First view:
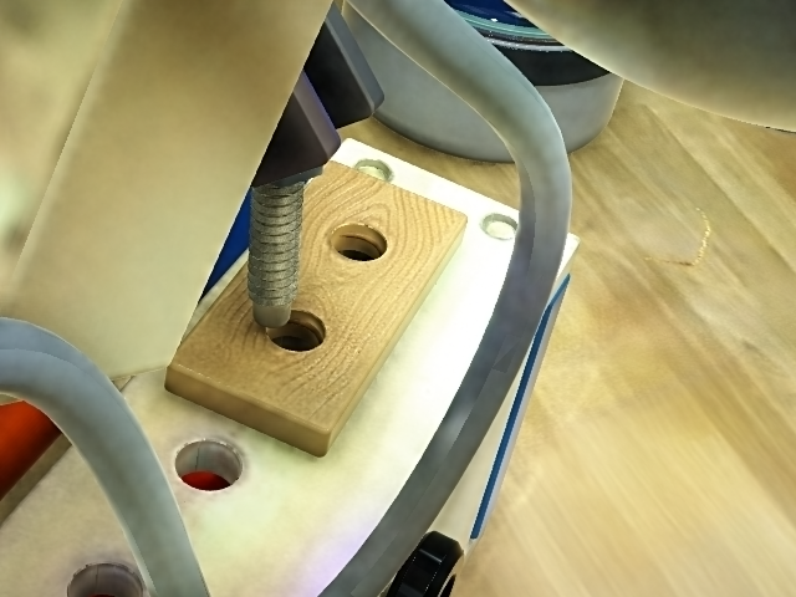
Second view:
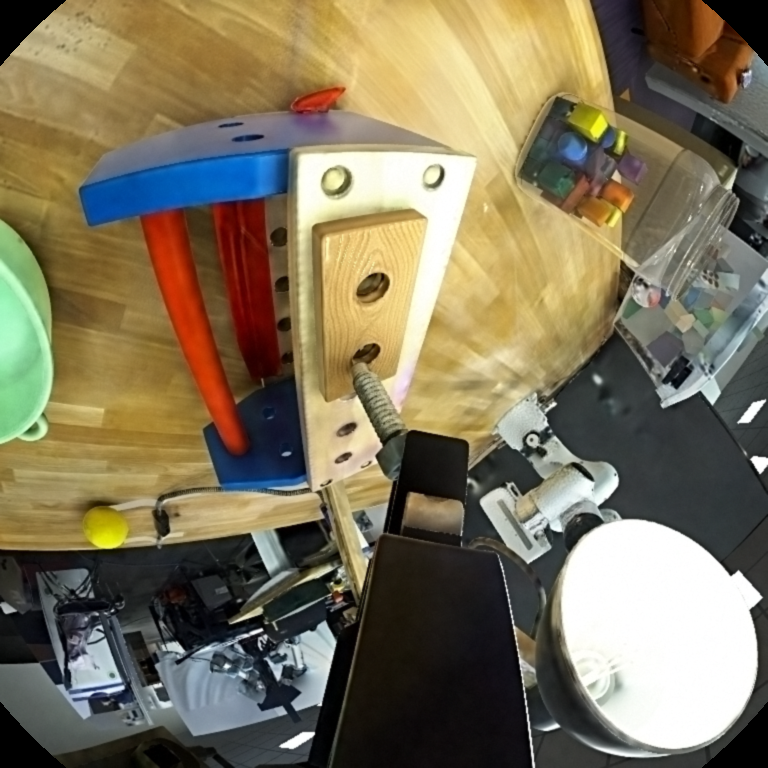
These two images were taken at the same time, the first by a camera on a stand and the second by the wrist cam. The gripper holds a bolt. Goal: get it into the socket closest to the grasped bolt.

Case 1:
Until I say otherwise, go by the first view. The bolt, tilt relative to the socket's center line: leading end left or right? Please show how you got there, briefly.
Leading end at [271, 318]
30 mm back along its center line: [276, 208]
If it were straight, that would be at [288, 217]
The difference has a component of 13.9 px left
At about 4.68 px/mm, that's 13.9 / 4.68 = 3.0 mm
Its tail end leans asin(3.0 / 30) = 6° that way, so its leading end points right
Answer: Right
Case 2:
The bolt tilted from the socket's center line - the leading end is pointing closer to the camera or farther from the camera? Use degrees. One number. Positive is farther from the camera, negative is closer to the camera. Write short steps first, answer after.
Leading end at [271, 318]
30 mm back along its center line: [276, 208]
If it were straight, that would be at [288, 217]
The difference has a component of 7.6 px farther from the camera
At about 2.97 px/mm, that's 7.6 / 2.97 = 2.6 mm
Its tail end leans asin(2.6 / 30) = 5° that way, so its leading end points closer to the camera
Answer: -5
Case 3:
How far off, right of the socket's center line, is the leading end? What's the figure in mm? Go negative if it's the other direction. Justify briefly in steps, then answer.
Leading end at [271, 318], socket at [295, 329]
Gap along the axis ≈ 2.9 mm
Pushed straight in, it lands at [269, 327]
Its miss has a component of 26.1 px left
Scale that way ≈ 4.41 px/mm
Offset = 26.1 / 4.41 = 5.9 mm
Answer: -5.9
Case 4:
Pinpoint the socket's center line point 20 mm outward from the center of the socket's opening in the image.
[308, 264]
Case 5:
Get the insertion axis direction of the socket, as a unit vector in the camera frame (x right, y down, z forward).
[-0.18, 0.73, 0.66]
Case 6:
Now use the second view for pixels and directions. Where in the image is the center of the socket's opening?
[366, 355]
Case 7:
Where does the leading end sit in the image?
[358, 368]
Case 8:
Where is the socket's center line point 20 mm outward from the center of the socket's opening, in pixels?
[390, 388]
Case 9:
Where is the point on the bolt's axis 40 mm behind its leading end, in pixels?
[398, 443]
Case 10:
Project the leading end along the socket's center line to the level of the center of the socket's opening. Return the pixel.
[355, 363]
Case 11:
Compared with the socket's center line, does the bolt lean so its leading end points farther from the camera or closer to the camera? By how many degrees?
Farther, 6 degrees
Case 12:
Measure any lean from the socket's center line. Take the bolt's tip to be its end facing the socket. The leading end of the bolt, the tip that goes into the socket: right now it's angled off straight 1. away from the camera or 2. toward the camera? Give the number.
1
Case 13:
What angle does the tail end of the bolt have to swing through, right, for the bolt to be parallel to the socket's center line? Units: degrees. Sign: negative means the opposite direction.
5
